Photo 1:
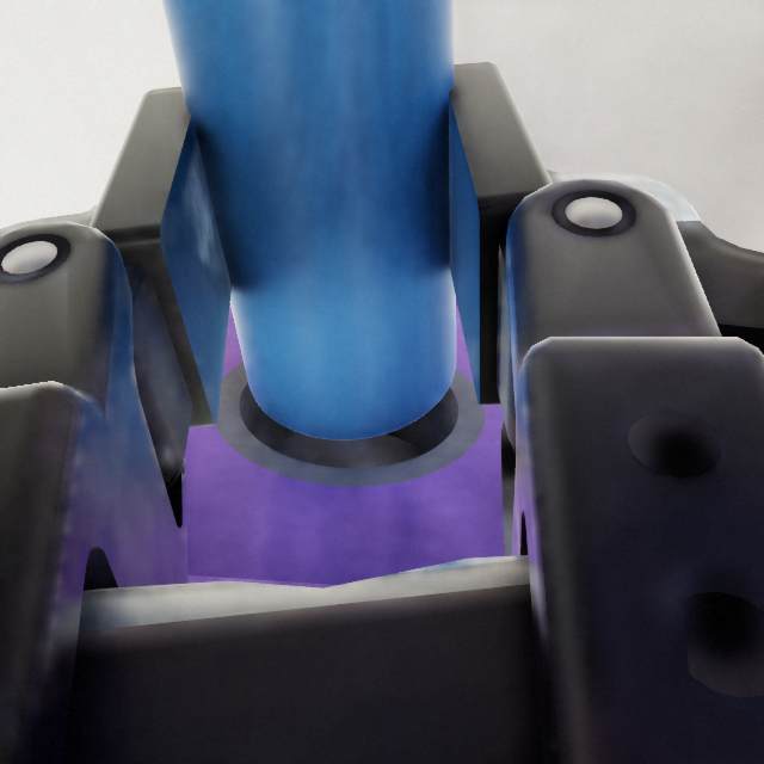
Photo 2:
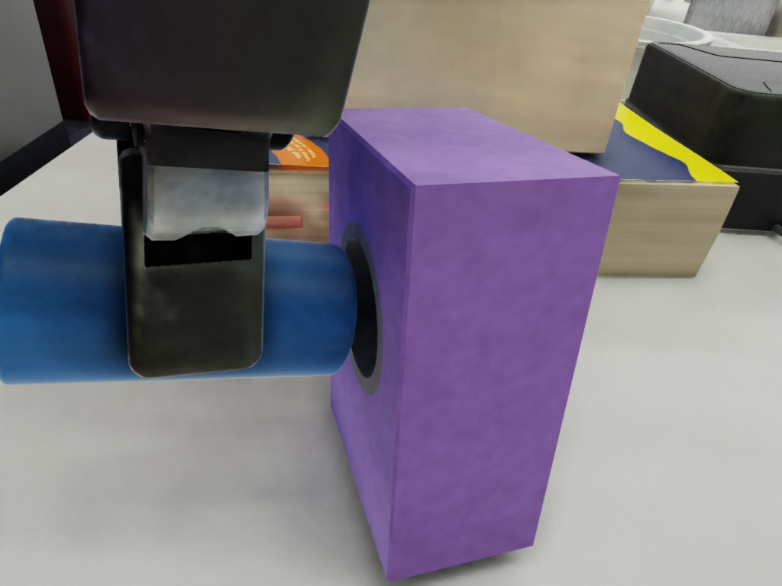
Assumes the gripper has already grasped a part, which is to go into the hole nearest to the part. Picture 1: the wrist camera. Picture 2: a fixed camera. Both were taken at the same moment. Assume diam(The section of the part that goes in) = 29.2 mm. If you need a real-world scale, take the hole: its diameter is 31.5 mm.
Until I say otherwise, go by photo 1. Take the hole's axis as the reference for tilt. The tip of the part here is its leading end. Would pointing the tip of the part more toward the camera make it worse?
No
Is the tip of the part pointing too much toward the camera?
No
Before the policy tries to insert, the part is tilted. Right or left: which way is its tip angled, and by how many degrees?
Right, 7 degrees
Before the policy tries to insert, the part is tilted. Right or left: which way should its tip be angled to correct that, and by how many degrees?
Left, 7 degrees
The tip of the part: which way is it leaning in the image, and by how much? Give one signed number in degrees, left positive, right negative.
-7°
